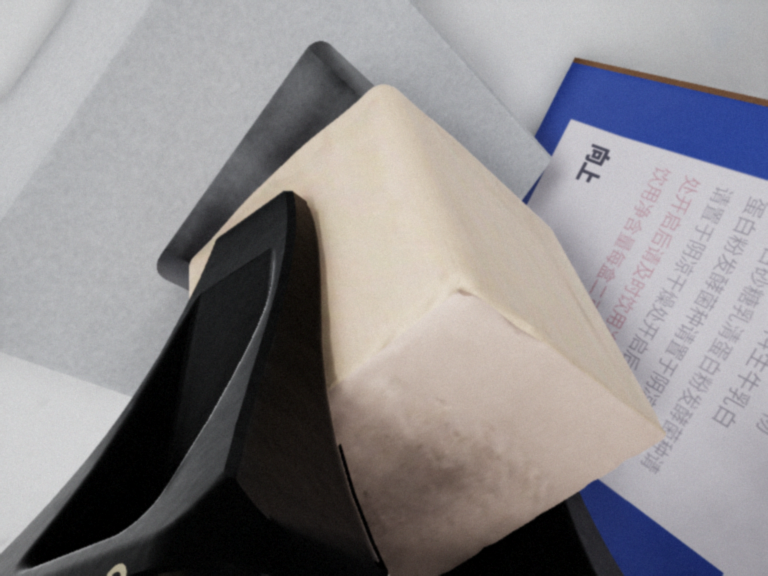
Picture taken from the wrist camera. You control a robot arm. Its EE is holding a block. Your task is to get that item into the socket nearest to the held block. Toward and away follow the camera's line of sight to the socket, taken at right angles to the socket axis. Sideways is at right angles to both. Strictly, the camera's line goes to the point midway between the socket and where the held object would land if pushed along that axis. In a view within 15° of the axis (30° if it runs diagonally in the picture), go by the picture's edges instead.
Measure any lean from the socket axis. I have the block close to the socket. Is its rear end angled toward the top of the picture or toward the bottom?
Bottom

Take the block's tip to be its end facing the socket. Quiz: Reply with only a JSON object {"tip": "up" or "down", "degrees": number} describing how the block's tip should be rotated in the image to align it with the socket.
{"tip": "down", "degrees": 22.7}

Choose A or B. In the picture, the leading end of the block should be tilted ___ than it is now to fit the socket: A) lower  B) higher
A

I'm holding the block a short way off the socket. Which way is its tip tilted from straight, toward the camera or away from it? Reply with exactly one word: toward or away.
away

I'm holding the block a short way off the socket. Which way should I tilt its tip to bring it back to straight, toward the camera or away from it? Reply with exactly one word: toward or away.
toward

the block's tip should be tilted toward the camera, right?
yes

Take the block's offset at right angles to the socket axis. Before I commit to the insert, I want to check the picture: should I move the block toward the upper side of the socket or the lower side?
Move it toward the lower side in the picture.

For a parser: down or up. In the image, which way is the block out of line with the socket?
up

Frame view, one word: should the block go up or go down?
down

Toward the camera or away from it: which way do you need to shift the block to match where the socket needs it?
Toward
